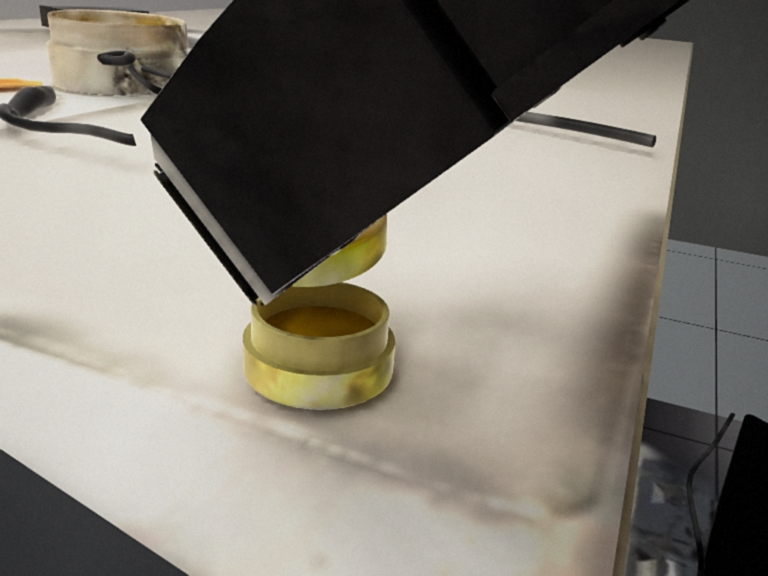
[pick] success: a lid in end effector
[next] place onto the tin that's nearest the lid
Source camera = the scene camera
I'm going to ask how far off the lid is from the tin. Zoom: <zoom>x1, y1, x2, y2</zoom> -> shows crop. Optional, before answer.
<zoom>130, 120, 430, 420</zoom>
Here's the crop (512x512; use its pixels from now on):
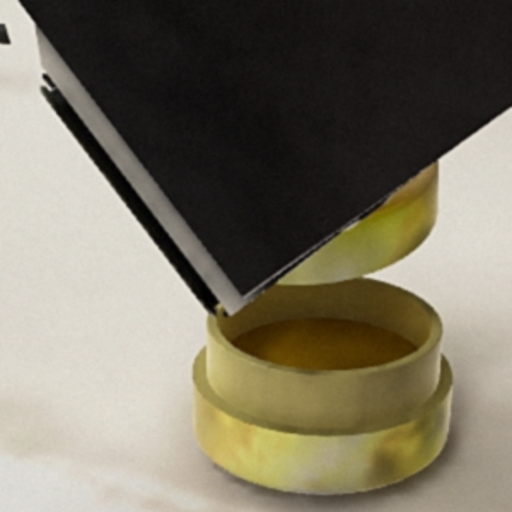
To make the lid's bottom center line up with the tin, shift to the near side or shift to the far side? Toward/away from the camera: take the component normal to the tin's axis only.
near side
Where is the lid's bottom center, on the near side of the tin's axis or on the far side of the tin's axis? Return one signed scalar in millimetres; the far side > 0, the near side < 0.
+6.9
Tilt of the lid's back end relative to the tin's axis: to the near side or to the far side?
near side
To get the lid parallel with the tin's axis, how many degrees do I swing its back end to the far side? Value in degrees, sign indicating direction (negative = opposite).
+11.9
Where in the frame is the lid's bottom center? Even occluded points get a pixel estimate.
(308, 208)
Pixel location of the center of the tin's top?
(325, 319)
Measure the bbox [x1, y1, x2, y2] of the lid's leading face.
[176, 143, 437, 284]
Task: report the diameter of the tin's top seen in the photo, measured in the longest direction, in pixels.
234
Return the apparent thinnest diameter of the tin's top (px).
102
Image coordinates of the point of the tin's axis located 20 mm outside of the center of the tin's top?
(331, 151)
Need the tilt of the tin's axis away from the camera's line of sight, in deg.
64.3
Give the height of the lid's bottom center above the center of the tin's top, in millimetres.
10.8
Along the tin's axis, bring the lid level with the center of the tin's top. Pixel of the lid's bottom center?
(305, 293)
